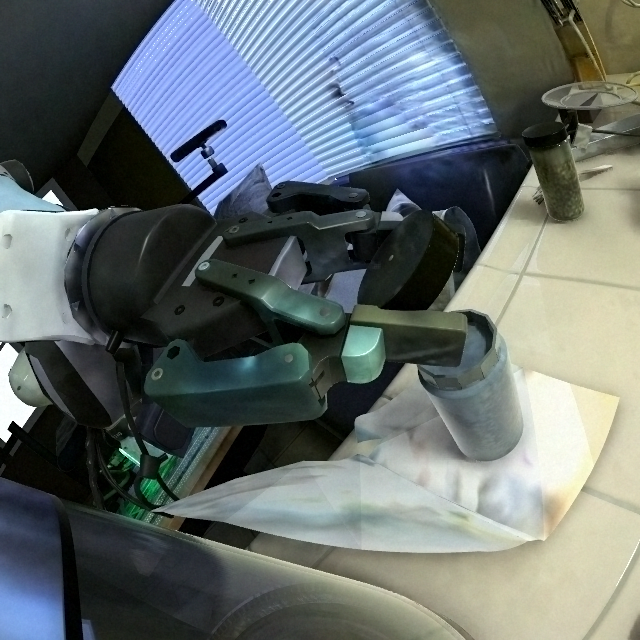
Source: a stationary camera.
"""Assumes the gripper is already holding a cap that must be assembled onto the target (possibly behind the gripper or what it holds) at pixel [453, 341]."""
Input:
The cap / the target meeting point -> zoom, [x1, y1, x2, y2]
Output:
[310, 200, 560, 450]
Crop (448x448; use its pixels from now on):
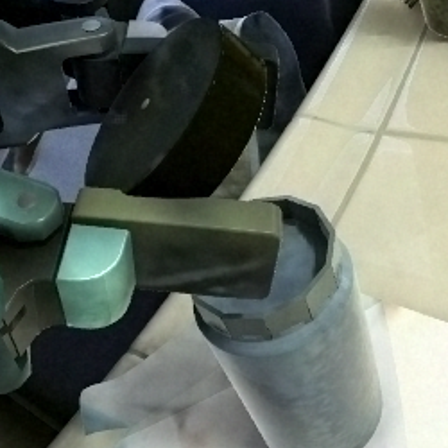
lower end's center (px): [192, 137]
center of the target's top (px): [257, 252]
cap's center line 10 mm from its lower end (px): [154, 111]
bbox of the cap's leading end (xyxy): [127, 48, 267, 233]
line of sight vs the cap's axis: 66.0°
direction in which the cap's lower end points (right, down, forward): [0.85, 0.48, 0.24]
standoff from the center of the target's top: 35.0 mm
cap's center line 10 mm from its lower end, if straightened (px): [172, 98]
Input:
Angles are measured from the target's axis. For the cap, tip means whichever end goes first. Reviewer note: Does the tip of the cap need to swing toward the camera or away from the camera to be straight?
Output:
The tip needs to swing 5.1° away from the camera.
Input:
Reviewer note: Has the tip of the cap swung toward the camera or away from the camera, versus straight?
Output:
The tip has swung 5.1° toward the camera.
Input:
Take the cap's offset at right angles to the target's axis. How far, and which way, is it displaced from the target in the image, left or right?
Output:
2.0 mm left
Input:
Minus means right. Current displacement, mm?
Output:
2.0 mm
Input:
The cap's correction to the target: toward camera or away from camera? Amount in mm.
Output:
Toward camera, 2.8 mm.
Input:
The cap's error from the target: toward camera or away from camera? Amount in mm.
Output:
Away from camera, 2.8 mm.
